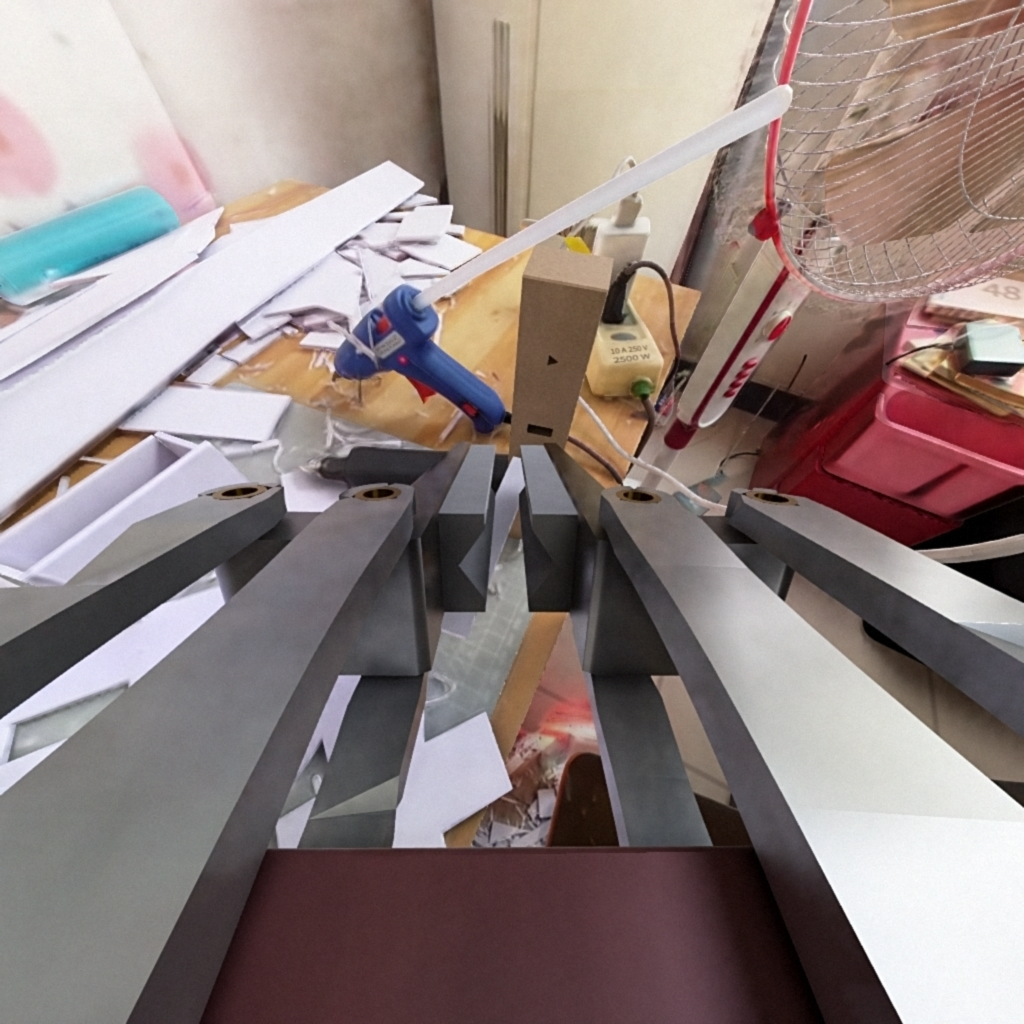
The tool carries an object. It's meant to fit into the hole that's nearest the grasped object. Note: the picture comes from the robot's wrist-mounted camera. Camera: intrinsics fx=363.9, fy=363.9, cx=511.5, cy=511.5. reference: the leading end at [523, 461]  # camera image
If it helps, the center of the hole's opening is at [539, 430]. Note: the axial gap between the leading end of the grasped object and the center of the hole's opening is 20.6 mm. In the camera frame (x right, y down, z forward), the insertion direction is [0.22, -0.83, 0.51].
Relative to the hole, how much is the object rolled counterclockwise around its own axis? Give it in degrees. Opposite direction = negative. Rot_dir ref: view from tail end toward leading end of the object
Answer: +2

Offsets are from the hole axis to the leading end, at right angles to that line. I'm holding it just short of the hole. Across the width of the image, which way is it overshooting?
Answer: To the left.

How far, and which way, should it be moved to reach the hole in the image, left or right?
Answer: 3 mm right

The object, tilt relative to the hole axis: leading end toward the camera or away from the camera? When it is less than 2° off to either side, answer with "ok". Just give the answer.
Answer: away

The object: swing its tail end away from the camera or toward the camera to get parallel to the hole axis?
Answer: away

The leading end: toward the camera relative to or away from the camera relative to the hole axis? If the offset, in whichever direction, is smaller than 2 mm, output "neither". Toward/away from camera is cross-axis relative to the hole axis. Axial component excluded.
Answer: toward

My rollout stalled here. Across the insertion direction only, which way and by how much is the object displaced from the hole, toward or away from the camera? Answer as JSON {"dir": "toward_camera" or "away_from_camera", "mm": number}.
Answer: {"dir": "toward_camera", "mm": 4}

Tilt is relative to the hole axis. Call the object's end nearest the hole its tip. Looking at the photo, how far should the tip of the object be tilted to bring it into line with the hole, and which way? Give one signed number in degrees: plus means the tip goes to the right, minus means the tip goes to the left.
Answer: -6°

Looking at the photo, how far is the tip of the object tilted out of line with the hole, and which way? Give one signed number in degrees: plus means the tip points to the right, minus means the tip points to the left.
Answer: 6°
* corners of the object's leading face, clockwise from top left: [513, 456], [535, 462], [534, 467], [512, 461]
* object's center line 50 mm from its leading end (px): [473, 580]
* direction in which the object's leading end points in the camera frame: [0.31, -0.77, 0.57]
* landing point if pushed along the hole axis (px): [534, 421]
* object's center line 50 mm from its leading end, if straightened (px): [489, 590]
